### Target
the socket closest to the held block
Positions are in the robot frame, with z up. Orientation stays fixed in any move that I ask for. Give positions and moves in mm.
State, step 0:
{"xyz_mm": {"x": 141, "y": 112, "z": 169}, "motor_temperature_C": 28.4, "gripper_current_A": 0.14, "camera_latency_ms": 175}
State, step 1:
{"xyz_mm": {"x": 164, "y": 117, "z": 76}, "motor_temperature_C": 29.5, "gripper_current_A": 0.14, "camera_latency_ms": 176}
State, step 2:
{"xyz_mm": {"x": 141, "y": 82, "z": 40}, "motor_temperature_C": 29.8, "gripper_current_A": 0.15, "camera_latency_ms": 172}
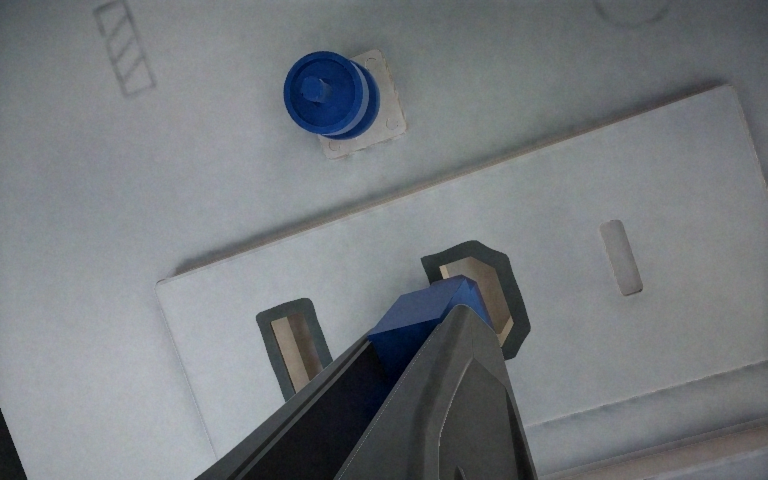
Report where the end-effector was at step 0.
{"x": 141, "y": 112, "z": 169}
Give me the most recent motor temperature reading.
29.8 C
